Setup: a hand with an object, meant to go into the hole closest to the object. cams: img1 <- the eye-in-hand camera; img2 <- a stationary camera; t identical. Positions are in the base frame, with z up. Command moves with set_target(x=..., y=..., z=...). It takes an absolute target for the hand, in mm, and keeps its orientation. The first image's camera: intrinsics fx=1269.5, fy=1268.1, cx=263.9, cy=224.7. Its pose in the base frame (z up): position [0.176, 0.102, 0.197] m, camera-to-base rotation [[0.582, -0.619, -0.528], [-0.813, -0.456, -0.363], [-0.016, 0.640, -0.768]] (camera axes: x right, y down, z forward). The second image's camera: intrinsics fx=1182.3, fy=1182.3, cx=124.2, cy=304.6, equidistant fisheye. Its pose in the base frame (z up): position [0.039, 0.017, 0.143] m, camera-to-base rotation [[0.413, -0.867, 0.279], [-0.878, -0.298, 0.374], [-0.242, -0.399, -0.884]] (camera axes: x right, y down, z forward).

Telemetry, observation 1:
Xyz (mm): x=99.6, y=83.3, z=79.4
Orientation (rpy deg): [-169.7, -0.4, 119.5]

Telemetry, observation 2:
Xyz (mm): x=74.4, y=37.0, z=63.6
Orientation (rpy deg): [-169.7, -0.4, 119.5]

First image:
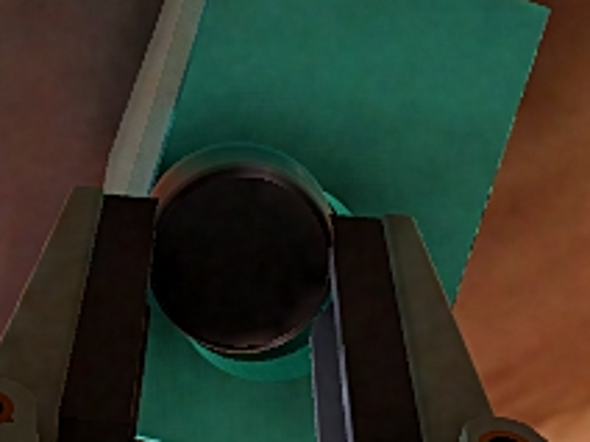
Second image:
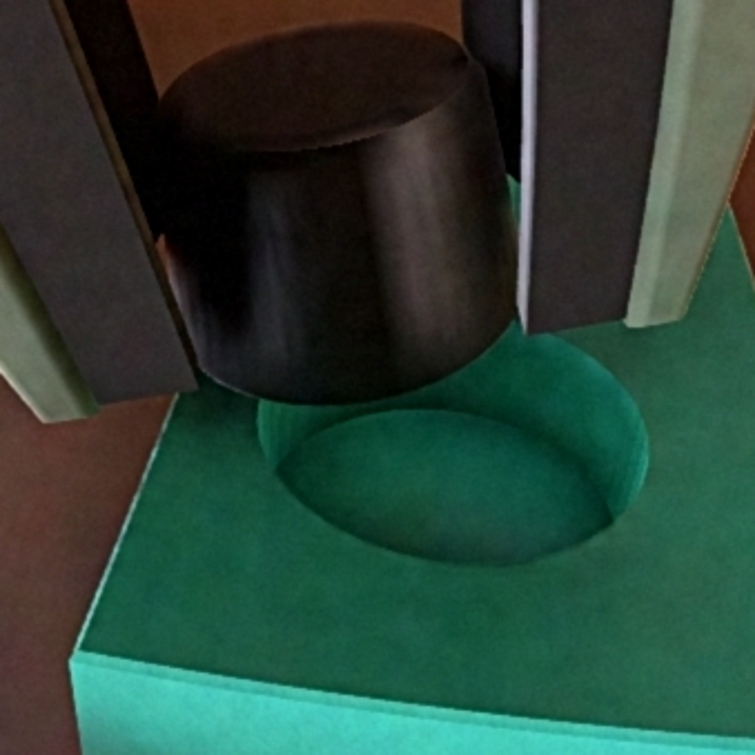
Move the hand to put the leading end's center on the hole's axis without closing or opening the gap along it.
set_target(x=72.1, y=26.3, z=66.2)
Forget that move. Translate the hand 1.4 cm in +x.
set_target(x=88.4, y=37.0, z=63.6)
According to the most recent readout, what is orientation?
[-169.7, -0.4, 119.5]
